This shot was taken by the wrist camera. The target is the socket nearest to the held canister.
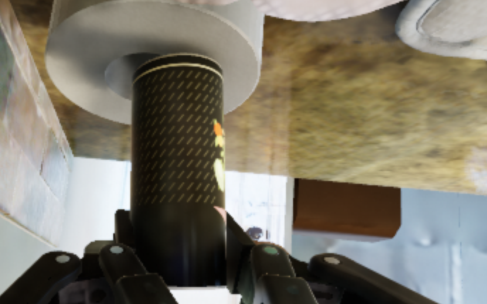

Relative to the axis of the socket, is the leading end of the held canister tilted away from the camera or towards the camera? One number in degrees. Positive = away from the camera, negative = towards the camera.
-4

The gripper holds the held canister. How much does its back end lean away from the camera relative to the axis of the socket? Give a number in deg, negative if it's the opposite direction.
4

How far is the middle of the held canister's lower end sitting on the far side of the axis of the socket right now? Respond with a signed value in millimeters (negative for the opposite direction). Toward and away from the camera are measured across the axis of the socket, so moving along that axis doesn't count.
-8.9

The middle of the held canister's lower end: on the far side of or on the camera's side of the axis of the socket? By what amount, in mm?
Camera's side, 8.9 mm

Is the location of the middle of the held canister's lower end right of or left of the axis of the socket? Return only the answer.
Right

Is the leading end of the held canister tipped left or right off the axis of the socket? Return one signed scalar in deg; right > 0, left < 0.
-7

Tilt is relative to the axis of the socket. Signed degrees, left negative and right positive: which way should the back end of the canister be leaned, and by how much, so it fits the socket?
-7°

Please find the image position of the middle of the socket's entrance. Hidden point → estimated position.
[148, 81]

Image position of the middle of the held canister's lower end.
[176, 78]

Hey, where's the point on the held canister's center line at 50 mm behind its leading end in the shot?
[177, 188]

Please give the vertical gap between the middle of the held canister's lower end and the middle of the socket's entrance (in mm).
2.9 mm

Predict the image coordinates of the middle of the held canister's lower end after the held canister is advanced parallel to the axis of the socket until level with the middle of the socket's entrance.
[176, 72]

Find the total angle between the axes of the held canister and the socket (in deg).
8°
